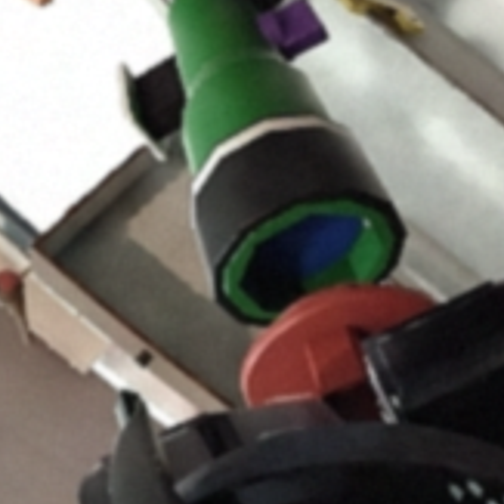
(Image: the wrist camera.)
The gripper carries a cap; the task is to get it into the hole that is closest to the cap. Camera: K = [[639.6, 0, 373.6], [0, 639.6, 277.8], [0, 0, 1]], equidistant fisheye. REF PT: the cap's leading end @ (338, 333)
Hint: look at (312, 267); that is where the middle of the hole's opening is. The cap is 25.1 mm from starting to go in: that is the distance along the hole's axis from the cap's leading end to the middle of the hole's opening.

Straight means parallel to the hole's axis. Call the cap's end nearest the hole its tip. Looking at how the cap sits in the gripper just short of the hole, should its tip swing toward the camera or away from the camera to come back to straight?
Its tip should swing 8° toward the camera.
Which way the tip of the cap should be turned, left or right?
It should be turned to the left.
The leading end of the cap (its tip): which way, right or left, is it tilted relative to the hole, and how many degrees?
Right, 3°
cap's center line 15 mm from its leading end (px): (354, 375)
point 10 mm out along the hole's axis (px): (323, 292)
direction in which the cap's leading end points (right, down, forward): [-0.30, -0.68, 0.67]
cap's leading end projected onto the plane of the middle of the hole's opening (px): (310, 266)
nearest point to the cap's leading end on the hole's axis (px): (340, 334)
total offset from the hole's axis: 0.8 mm
